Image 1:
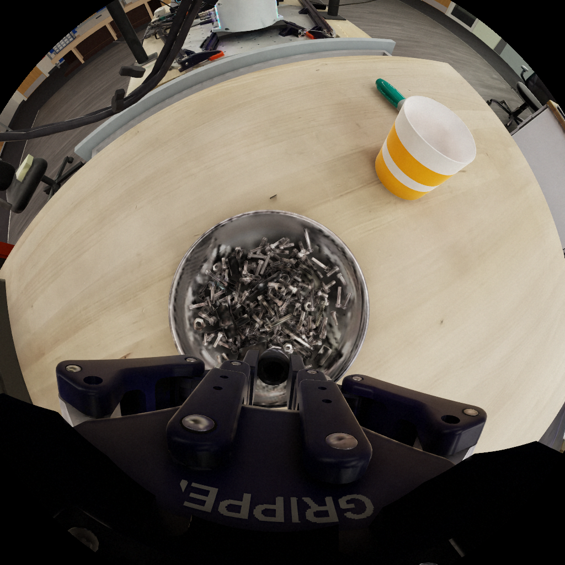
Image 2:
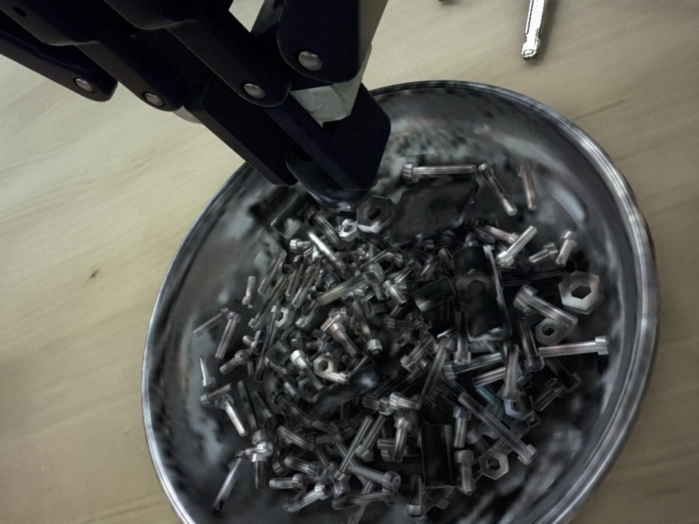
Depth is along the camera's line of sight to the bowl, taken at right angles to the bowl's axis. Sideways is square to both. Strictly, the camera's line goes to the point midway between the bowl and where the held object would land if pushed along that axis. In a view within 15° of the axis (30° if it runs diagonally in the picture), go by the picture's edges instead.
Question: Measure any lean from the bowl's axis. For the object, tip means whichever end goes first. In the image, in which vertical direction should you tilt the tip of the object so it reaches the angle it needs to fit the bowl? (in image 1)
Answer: Down

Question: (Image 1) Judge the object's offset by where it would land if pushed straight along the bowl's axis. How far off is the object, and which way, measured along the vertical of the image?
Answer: 33.6 mm toward the bottom

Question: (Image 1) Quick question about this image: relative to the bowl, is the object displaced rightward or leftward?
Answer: It's displaced rightward.
